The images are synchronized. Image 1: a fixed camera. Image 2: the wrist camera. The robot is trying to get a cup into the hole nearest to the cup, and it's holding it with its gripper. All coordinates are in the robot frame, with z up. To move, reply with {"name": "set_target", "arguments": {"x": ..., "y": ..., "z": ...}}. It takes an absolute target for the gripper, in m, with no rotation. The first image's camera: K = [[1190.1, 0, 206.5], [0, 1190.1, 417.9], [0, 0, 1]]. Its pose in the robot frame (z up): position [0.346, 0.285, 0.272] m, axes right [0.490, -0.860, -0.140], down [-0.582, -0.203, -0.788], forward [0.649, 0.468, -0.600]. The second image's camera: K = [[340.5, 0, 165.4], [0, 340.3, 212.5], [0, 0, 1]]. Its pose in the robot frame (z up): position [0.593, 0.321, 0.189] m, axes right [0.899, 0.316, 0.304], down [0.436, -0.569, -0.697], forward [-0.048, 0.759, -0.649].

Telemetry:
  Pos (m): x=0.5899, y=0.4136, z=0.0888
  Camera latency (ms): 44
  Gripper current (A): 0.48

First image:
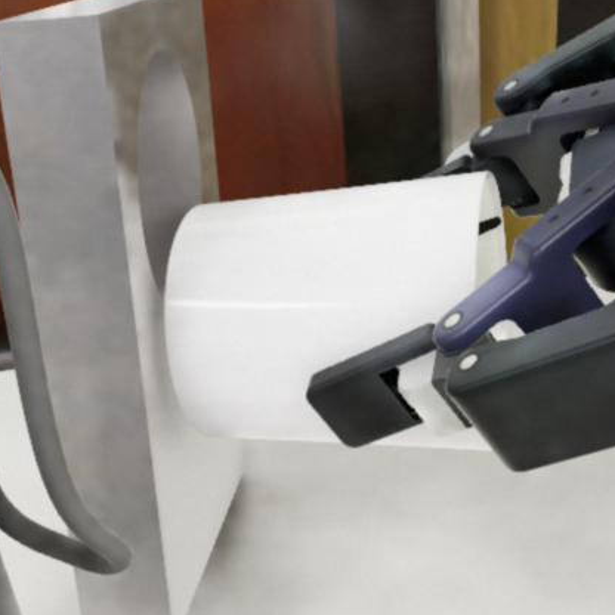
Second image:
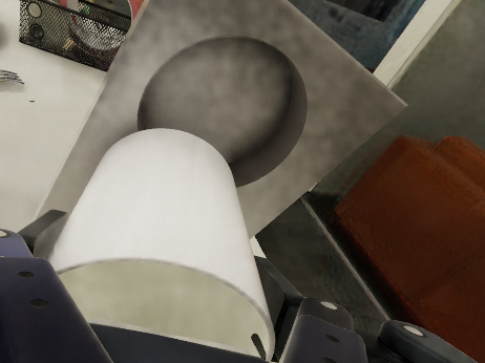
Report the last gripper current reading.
0.48 A
